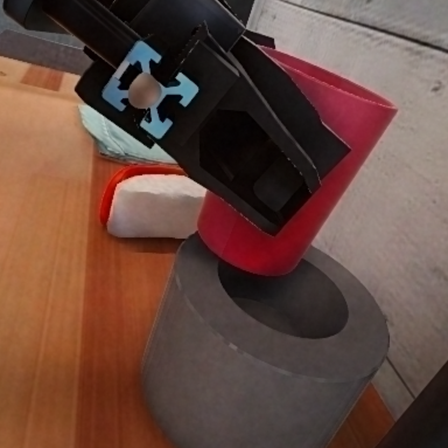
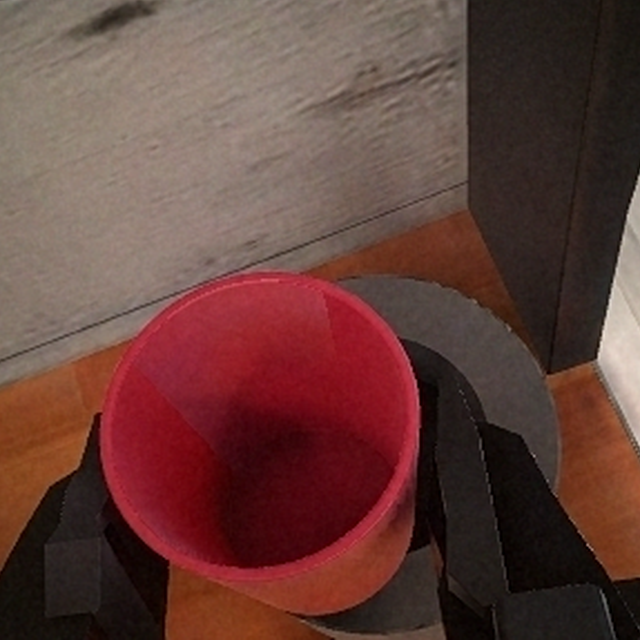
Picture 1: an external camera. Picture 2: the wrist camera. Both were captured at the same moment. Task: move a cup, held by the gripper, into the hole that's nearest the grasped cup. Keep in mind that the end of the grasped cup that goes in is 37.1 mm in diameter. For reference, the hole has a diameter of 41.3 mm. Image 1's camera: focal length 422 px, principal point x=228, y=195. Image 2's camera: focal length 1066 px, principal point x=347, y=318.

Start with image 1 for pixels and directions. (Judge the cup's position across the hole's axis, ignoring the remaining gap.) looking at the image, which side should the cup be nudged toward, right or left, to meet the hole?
right
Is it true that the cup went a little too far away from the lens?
Yes
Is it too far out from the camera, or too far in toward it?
Too far out from the camera, 7 mm.
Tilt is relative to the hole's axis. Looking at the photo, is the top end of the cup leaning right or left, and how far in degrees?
Right, 3°
